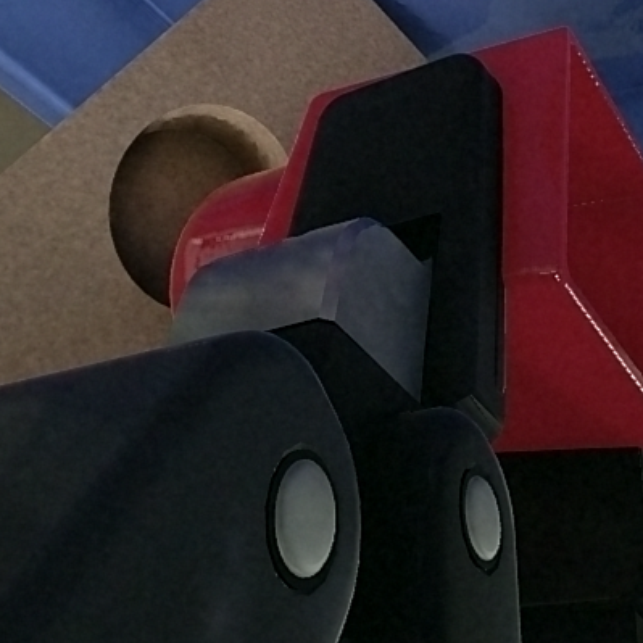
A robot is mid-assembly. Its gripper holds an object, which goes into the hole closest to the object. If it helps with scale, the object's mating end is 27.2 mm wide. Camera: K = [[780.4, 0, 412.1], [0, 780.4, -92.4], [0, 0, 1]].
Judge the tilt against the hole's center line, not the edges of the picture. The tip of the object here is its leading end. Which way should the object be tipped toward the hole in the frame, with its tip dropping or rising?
dropping

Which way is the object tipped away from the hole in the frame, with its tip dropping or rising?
rising

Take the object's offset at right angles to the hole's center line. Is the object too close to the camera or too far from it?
Too close

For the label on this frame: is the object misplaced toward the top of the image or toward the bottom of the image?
Bottom

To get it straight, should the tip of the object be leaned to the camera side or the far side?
Lean it 22° to the far side.

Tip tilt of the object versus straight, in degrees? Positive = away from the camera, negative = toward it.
-22°
